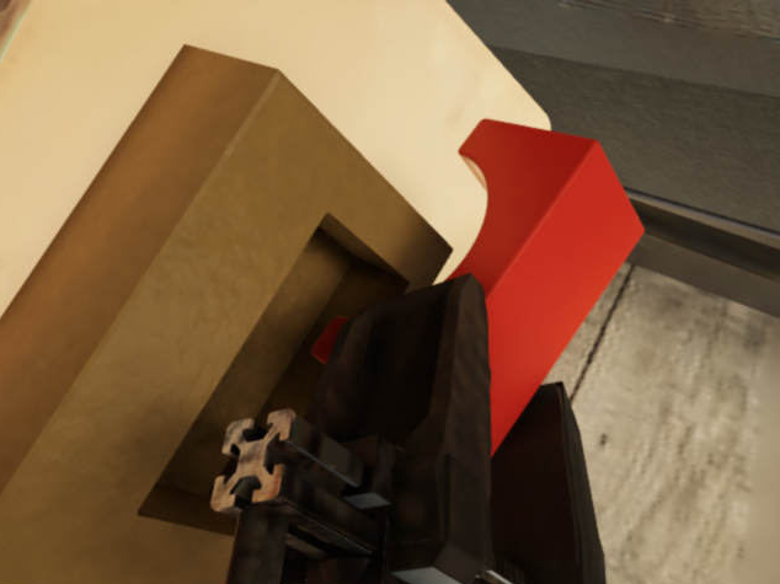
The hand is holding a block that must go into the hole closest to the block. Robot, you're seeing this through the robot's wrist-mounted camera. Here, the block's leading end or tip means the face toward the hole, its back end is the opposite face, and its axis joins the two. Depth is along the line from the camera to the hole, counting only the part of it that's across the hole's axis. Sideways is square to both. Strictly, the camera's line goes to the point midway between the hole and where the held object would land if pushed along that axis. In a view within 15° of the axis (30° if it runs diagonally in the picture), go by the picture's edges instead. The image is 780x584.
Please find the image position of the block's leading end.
(431, 267)

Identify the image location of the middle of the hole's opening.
(287, 386)

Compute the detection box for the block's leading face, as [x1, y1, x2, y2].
[307, 115, 535, 409]

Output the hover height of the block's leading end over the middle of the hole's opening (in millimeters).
4.2 mm

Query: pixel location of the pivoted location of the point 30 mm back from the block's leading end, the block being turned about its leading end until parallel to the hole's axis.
(546, 319)

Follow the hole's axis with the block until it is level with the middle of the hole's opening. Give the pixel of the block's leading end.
(417, 261)

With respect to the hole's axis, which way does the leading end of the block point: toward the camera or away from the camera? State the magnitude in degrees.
away, 7°

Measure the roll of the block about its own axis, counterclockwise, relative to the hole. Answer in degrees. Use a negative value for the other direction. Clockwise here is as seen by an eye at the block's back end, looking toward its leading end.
-5

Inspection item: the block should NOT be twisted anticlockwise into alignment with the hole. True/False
False

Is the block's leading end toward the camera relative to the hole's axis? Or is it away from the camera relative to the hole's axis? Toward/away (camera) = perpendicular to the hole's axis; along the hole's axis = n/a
away

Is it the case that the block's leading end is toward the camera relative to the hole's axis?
no

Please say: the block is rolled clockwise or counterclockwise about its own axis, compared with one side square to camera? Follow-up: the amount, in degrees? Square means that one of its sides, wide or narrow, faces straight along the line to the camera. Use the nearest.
clockwise, 17°
